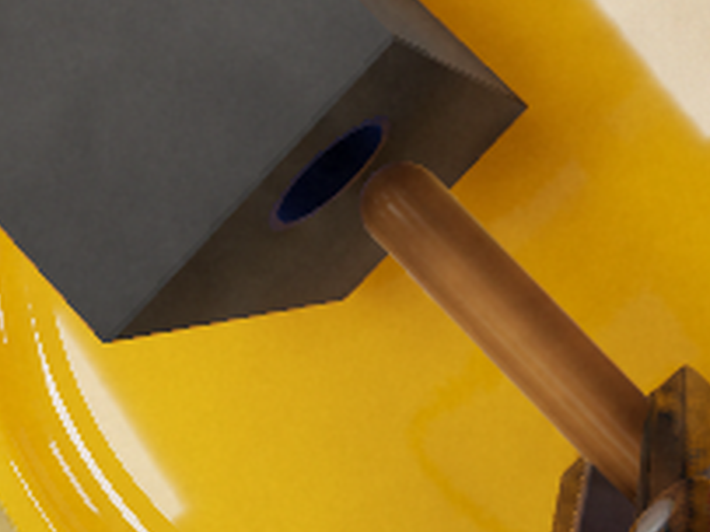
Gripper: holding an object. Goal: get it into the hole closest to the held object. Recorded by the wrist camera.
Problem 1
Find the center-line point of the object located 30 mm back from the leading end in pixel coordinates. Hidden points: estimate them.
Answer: [548, 356]
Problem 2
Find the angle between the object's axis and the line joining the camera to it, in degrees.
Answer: 85°
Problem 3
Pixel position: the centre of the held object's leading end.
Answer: [372, 173]
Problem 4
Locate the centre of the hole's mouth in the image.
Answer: [331, 173]
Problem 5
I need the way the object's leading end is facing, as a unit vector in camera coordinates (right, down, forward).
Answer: [-0.70, -0.71, 0.10]
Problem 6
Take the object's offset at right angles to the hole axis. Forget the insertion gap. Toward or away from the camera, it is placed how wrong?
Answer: Too far away from the camera
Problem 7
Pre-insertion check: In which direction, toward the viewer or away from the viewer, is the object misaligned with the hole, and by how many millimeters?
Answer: Away from the viewer, 5.0 mm
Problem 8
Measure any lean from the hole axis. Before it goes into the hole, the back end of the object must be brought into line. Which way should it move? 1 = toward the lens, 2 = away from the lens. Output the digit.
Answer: 1
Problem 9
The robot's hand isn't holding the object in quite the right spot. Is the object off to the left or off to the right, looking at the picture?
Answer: It's off to the right.
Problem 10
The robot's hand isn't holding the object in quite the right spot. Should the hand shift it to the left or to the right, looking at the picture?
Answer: It should shift it to the left.
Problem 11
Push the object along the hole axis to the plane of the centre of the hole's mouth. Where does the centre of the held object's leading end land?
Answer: [359, 160]
